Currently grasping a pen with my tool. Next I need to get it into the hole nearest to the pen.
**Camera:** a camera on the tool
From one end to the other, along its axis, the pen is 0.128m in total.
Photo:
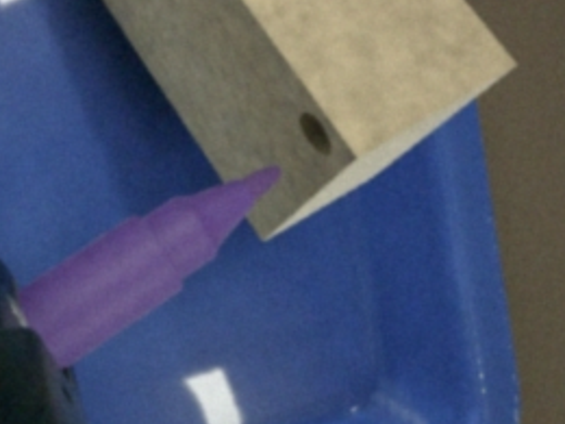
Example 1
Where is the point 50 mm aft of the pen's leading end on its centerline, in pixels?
(51, 320)
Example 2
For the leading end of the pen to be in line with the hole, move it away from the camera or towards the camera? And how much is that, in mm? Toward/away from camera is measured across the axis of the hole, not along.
towards, 8.7 mm
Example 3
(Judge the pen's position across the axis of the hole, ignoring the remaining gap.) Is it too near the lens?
No
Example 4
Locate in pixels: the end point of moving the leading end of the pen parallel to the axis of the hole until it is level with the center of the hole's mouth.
(305, 153)
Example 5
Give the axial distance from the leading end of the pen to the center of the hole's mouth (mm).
5.5 mm
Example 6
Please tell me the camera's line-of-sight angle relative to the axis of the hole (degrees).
67 degrees
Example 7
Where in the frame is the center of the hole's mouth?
(315, 133)
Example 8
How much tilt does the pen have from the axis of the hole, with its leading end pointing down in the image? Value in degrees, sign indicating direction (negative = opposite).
-3
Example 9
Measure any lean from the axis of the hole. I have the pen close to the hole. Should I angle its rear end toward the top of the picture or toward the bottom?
Top
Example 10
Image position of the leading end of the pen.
(280, 168)
